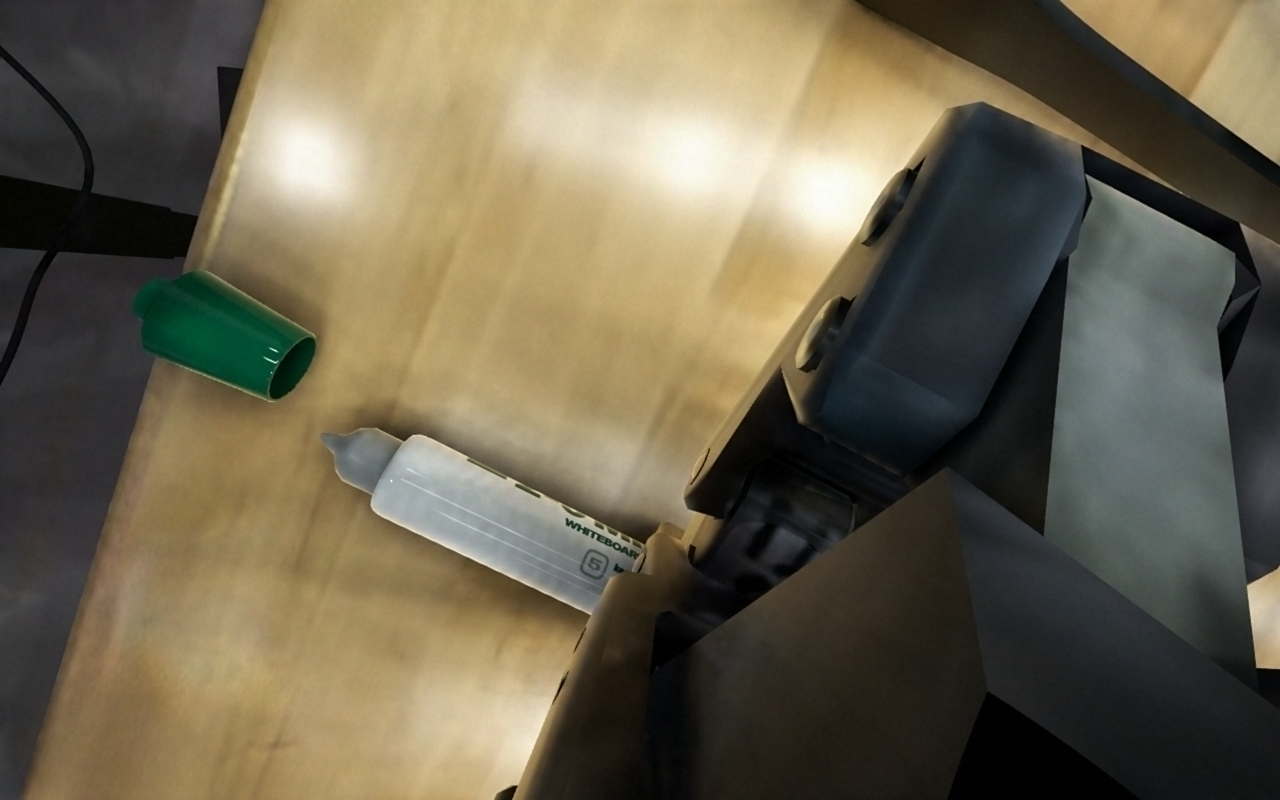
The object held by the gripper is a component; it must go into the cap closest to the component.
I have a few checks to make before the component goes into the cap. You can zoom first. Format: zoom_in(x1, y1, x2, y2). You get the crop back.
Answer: zoom_in(150, 280, 530, 660)
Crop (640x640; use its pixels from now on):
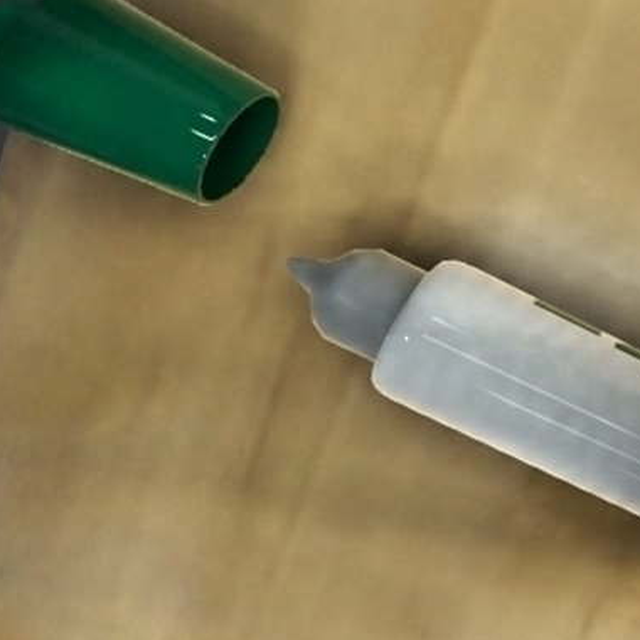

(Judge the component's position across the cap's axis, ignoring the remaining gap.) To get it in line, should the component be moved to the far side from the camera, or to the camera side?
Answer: To the camera side, 2 mm.

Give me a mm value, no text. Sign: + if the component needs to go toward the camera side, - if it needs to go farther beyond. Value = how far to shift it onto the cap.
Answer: 2

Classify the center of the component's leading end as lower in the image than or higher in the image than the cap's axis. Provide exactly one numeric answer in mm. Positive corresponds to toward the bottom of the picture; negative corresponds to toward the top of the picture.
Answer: 9

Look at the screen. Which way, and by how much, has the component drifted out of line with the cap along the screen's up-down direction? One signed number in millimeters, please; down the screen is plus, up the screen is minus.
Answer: +9 mm
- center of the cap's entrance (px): (241, 148)
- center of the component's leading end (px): (288, 261)
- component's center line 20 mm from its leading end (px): (447, 338)
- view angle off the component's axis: 74°
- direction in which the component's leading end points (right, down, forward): [-0.87, -0.47, -0.15]
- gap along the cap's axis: 10 mm
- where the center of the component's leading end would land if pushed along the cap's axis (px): (202, 220)
